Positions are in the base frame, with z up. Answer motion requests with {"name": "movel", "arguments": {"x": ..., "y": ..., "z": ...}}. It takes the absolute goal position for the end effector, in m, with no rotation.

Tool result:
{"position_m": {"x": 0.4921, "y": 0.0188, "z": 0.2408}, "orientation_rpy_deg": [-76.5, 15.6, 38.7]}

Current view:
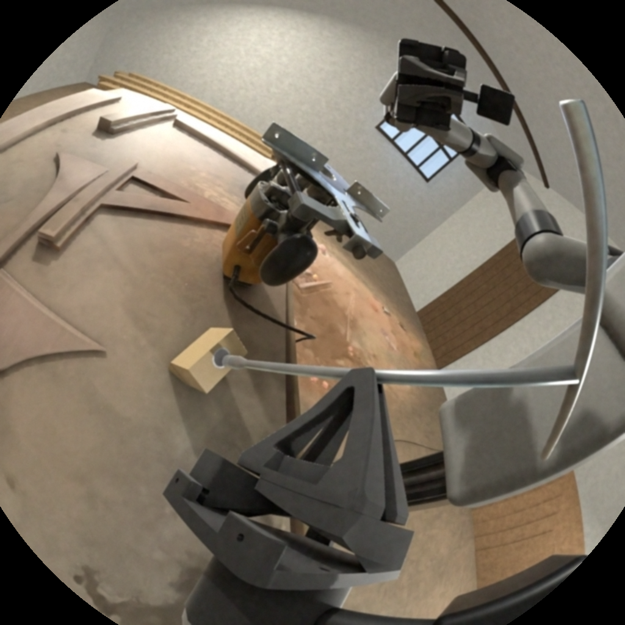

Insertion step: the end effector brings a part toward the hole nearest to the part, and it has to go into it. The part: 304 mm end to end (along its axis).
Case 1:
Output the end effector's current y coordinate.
0.0188
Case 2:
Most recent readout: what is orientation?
[-76.5, 15.6, 38.7]
